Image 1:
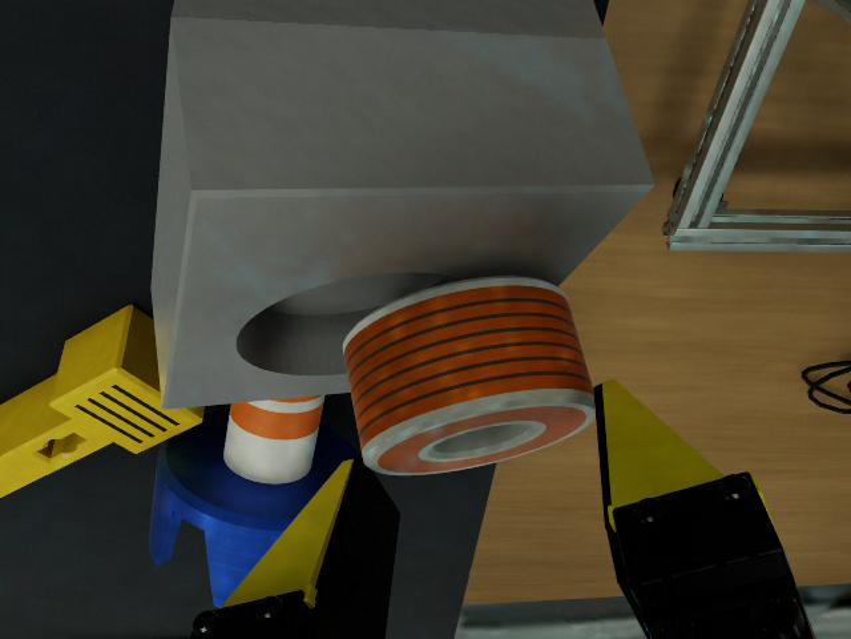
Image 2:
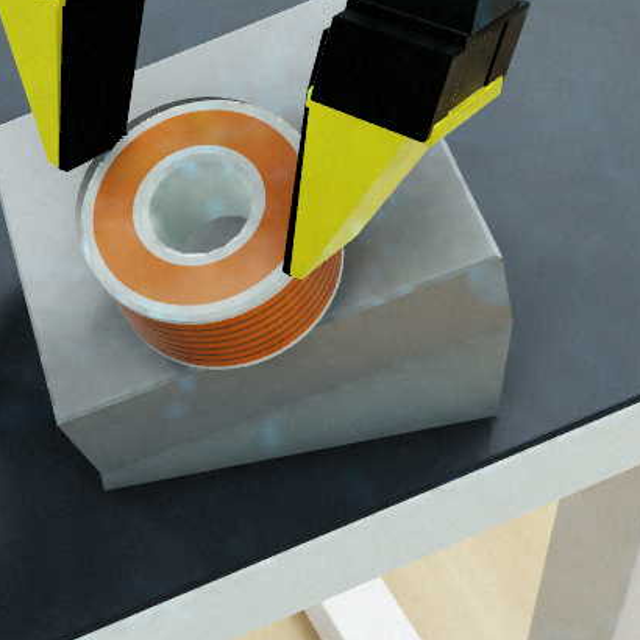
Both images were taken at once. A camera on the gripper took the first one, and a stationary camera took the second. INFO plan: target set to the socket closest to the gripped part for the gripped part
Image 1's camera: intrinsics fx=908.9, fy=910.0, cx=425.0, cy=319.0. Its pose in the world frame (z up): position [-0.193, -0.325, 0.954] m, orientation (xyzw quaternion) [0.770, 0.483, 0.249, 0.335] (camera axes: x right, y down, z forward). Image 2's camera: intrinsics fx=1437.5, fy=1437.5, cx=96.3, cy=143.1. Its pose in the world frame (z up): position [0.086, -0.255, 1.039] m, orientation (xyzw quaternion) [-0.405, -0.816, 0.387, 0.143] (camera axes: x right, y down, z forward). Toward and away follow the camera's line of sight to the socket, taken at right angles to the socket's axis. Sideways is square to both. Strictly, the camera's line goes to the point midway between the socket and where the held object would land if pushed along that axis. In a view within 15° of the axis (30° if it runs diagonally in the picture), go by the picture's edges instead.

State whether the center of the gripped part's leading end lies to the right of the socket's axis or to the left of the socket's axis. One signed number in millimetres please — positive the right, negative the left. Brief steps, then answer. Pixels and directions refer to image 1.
Leading end at (454, 325), socket at (363, 329)
Gap along the axis ≈ 1.7 mm
Pushed straight in, it lands at (453, 317)
Its miss has a component of 89.7 px to the right
Scale that way ≈ 5.22 px/mm
Offset = 89.7 / 5.22 = 17.2 mm
Final answer: 17.2

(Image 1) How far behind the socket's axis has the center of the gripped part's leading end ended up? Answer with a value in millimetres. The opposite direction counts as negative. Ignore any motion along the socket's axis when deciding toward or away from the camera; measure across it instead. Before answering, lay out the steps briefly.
Image 1: leading end at (454, 325), socket at (363, 329)
Image 2: leading end at (228, 261), socket at (190, 199)
Let g be the gap along the axis, d the offset away from image 1's camera, and s the offset to the right in image 1
s ≈ 17.2 mm
In image 1 it looks 2.4 mm out along the axis: 0.93 g + 0.37 d - 0.02 s = 2.4
In image 2 it looks 1.0 mm across the axis (right is positive): -0.97 d + 0.24 s = 1.0
Solving: g = 1.7 mm, d = 3.2 mm
Final answer: 3.2
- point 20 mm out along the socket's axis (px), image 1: (382, 430)
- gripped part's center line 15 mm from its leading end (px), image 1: (472, 399)
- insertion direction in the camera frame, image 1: [-0.20, -0.91, 0.36]
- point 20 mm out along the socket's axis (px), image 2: (163, 147)
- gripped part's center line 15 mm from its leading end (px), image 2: (209, 225)
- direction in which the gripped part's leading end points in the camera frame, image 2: [0.30, 0.50, 0.81]
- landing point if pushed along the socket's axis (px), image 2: (230, 265)

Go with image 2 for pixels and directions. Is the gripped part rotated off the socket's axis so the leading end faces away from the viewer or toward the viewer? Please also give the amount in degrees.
1° away
